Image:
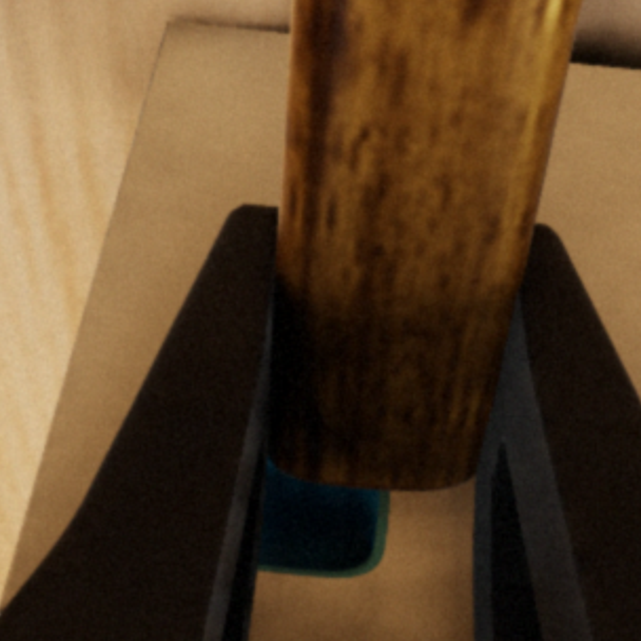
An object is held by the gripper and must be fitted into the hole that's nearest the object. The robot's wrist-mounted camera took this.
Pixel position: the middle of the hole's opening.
(271, 508)
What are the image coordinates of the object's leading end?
(372, 453)
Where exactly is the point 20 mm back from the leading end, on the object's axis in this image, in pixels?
(393, 288)
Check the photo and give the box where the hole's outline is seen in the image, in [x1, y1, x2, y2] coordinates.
[161, 449, 378, 571]
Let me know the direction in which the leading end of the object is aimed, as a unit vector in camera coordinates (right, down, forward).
[-0.05, 0.63, 0.77]
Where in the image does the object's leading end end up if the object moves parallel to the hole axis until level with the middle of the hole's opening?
(364, 522)
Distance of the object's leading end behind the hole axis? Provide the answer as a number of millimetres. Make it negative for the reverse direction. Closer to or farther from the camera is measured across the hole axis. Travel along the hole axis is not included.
-0.8
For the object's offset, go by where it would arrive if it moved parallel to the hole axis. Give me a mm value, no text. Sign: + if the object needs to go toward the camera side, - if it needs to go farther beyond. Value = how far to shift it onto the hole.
-0.8
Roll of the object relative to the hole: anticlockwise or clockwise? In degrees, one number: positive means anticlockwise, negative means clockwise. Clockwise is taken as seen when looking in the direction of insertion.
4
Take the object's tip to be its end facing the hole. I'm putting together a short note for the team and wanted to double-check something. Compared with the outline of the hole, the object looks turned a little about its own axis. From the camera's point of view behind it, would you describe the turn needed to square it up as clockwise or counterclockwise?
Clockwise
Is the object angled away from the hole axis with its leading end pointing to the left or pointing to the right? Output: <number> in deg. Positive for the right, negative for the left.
0
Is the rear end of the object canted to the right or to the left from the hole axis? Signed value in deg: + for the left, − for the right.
0
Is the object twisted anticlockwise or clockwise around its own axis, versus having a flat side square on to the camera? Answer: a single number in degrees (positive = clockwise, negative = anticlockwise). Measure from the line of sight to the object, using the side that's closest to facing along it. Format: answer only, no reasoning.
-5
